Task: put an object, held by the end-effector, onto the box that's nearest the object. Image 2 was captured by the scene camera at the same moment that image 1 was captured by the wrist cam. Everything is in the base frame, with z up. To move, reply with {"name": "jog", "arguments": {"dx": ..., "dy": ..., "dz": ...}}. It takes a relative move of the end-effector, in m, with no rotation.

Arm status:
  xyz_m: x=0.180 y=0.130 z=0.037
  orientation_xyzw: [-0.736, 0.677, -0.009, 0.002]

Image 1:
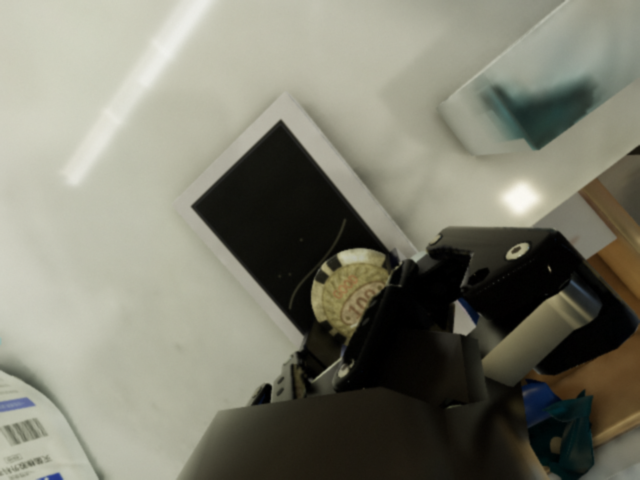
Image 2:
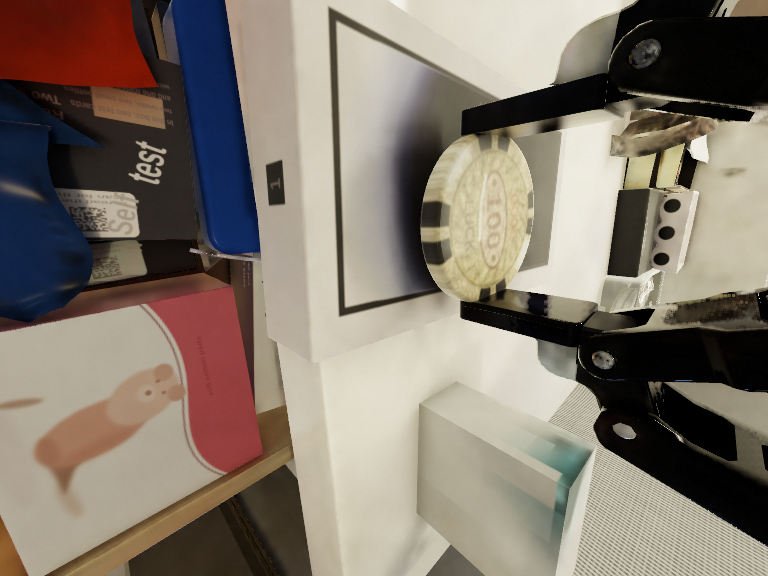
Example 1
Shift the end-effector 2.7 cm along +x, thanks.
{"name": "jog", "arguments": {"dx": 0.027, "dy": 0.000, "dz": 0.000}}
